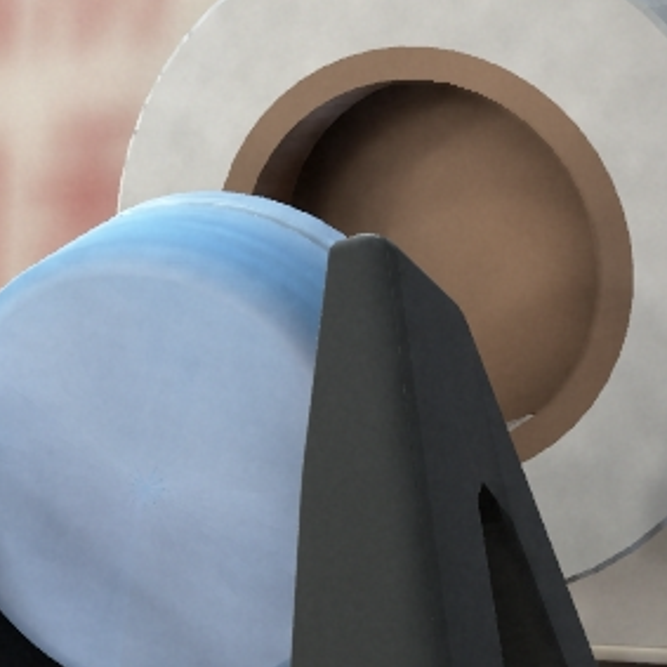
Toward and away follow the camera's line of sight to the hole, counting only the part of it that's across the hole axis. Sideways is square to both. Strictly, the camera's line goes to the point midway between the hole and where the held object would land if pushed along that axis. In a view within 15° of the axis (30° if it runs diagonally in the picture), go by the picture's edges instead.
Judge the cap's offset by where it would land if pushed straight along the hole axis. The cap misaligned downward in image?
Yes
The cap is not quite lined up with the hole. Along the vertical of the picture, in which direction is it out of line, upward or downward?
Downward
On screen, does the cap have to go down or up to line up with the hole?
Up
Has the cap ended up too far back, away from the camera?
Yes
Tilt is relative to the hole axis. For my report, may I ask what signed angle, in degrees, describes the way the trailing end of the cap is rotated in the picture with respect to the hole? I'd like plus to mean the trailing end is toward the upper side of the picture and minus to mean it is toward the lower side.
-9°
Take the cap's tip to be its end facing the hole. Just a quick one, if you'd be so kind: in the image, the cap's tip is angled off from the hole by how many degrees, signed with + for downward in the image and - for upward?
-9°
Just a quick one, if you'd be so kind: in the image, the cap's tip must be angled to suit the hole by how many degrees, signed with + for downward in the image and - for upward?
+9°
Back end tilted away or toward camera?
toward
